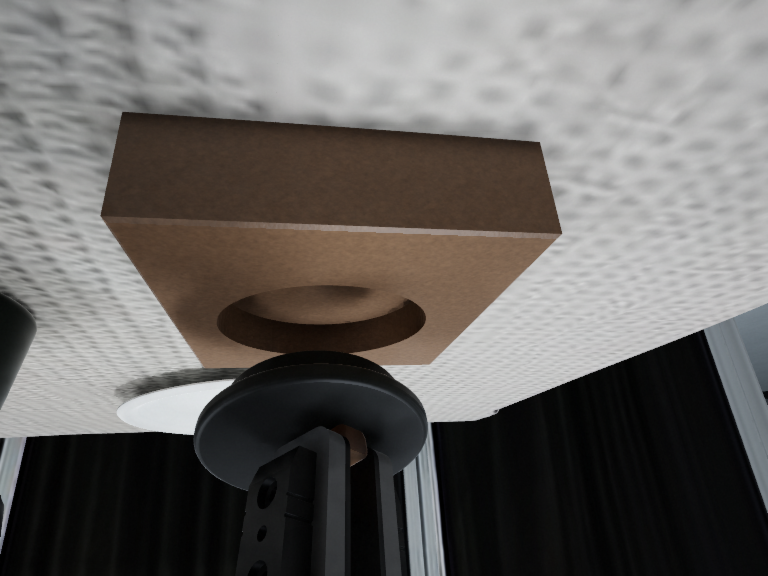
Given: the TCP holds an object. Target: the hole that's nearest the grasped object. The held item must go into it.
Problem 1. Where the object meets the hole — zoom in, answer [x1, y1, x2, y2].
[90, 130, 500, 540]
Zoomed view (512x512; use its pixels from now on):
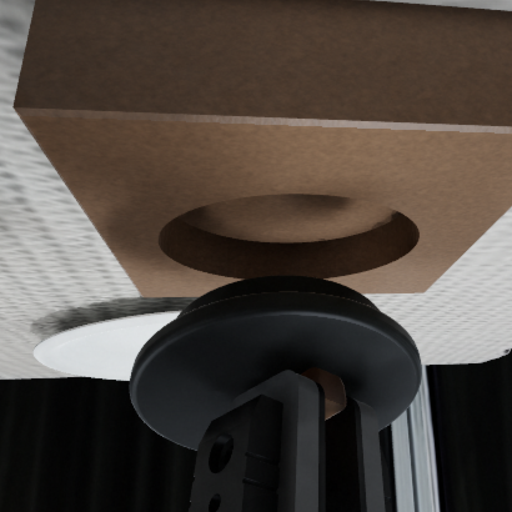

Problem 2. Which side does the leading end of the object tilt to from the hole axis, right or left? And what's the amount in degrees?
Left, 1°

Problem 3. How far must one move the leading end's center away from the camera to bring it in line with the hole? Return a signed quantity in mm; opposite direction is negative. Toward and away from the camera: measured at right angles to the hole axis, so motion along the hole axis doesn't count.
0

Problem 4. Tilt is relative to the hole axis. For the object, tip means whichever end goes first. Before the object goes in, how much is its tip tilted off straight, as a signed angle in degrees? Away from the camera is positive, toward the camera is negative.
+24°

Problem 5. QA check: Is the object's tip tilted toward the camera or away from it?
The tip is tilted 24° away from the camera.
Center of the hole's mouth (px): [292, 245]
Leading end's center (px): [280, 344]
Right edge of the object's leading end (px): [387, 339]
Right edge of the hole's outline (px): [417, 243]
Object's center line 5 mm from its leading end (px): [280, 364]
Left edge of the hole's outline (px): [160, 248]
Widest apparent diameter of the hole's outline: 261 px
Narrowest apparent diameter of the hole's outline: 87 px
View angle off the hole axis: 71°
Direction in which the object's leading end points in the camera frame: [-0.11, -0.67, 0.73]
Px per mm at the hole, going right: 4.2
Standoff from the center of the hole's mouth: 23 mm
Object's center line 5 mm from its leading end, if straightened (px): [280, 367]
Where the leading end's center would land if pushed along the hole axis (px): [280, 246]
